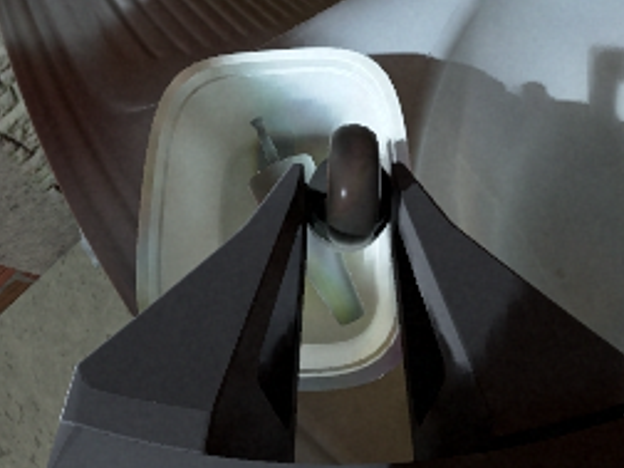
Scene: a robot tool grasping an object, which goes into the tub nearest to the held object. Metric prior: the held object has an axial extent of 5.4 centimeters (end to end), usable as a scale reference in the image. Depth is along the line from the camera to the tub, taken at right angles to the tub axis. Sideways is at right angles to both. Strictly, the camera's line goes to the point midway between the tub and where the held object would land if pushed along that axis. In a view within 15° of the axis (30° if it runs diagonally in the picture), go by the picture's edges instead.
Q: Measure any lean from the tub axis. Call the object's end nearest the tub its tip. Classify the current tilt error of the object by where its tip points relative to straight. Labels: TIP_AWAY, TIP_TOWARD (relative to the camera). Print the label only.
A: TIP_AWAY
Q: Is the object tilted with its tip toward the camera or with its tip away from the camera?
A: It's tilted 6° with its tip away from the camera.
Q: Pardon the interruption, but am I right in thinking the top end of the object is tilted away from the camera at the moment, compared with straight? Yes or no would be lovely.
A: No
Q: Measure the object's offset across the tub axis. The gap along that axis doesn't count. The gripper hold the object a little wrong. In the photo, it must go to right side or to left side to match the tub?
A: Left side
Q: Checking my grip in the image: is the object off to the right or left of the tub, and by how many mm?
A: Right, 20 mm
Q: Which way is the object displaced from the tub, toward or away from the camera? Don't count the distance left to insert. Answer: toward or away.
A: toward
